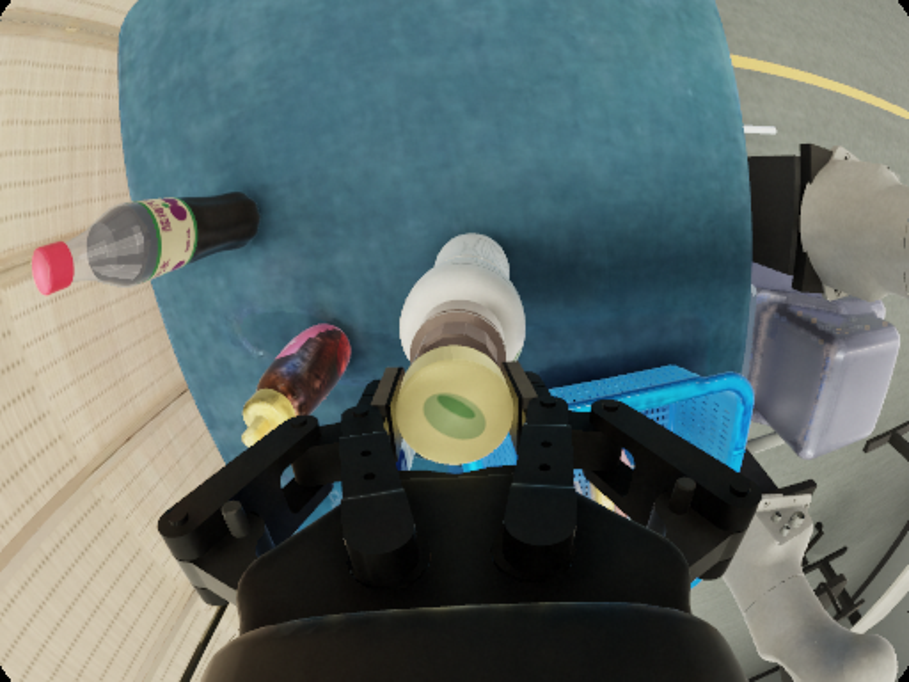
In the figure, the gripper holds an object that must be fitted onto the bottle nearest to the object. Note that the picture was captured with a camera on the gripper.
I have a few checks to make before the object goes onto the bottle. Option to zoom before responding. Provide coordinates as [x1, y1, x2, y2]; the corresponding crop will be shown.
[370, 260, 550, 440]
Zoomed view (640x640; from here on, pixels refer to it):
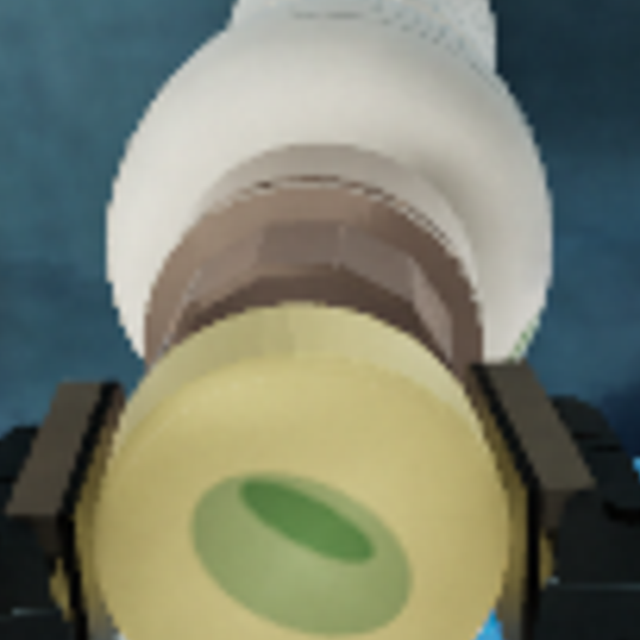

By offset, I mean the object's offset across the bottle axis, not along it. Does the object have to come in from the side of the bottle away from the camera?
Yes

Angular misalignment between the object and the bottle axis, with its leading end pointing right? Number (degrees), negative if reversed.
-5

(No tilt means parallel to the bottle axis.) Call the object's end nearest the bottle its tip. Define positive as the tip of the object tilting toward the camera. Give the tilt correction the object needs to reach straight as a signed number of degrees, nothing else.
7

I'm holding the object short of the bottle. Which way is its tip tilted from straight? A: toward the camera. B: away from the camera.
B
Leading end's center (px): (298, 480)
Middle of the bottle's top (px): (303, 404)
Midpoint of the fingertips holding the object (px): (298, 468)
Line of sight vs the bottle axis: 27°
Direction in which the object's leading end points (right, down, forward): [-0.02, -0.27, 0.96]
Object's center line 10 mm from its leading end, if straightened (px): (290, 529)
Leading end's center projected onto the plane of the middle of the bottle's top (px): (305, 438)
